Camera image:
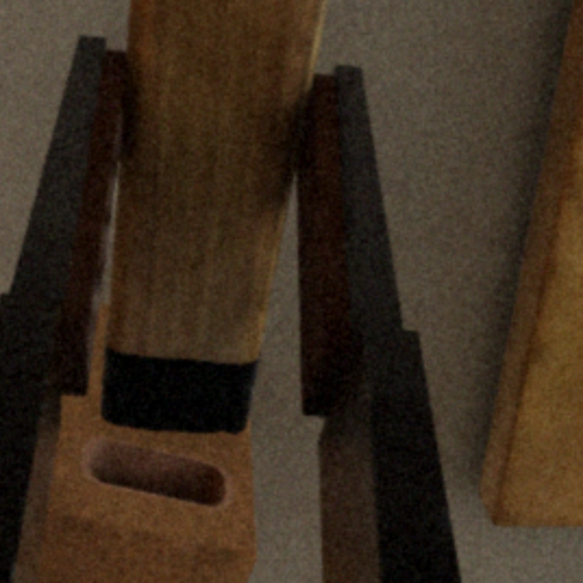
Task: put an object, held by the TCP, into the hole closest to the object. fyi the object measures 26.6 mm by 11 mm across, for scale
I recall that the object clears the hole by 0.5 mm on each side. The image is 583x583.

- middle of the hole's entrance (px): (158, 472)
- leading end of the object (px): (174, 412)
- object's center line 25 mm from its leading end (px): (187, 311)
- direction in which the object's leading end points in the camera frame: [-0.13, 0.80, 0.59]
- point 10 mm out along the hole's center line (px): (172, 434)
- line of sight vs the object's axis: 42°
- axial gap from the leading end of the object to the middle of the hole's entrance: 20.3 mm
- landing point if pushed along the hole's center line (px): (144, 492)
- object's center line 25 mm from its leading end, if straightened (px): (215, 302)
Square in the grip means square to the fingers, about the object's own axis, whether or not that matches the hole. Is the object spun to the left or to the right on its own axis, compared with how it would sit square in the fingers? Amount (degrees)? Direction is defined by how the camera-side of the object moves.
0°
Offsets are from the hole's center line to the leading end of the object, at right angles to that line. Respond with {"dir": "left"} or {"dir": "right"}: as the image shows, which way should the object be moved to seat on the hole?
{"dir": "right"}
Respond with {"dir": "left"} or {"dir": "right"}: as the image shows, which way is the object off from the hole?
{"dir": "left"}
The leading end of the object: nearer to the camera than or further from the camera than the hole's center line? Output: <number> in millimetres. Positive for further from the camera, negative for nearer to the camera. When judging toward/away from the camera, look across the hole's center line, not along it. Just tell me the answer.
-6.5
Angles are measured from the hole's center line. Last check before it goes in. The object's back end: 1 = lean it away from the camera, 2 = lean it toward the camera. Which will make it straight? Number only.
1
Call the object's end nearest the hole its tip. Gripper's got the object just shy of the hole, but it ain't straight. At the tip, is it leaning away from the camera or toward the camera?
Away
